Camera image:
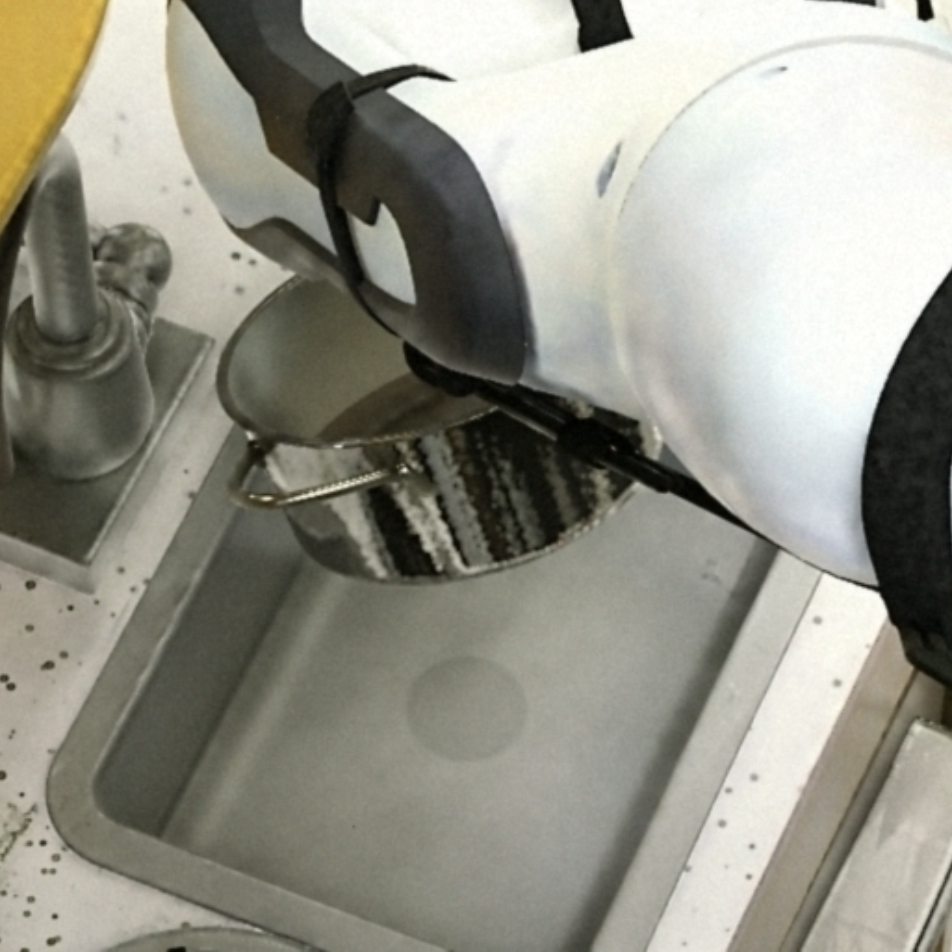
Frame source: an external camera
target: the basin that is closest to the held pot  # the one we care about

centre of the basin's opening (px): (472,600)
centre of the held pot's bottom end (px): (487,490)
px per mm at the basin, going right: 3.3
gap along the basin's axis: 50.4 mm
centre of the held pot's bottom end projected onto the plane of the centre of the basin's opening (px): (486,578)
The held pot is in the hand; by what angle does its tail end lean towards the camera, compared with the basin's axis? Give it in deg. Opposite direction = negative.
-27.2
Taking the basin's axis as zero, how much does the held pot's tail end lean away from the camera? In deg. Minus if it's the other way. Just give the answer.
27.2
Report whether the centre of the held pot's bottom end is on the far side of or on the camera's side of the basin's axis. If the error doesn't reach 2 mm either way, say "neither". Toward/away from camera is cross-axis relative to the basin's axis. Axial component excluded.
far side
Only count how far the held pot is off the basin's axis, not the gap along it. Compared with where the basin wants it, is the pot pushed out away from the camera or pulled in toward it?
Pushed out
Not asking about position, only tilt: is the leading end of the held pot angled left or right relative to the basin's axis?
right
